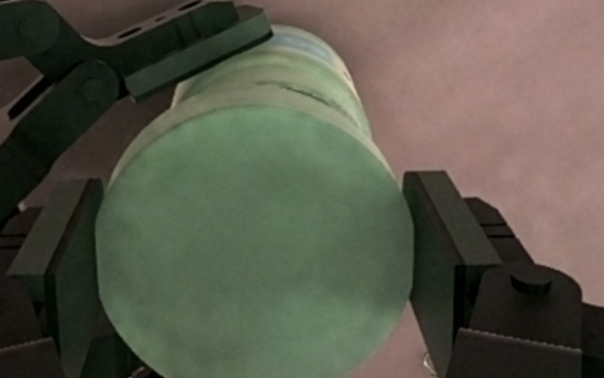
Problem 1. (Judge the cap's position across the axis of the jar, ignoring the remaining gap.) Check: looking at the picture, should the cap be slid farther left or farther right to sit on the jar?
Farther right
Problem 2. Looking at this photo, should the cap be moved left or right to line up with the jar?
It should be moved right.
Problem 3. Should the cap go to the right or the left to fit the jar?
It should go to the right.
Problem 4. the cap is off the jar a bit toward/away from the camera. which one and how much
toward, 4.3 mm
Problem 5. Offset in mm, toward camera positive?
4.3 mm
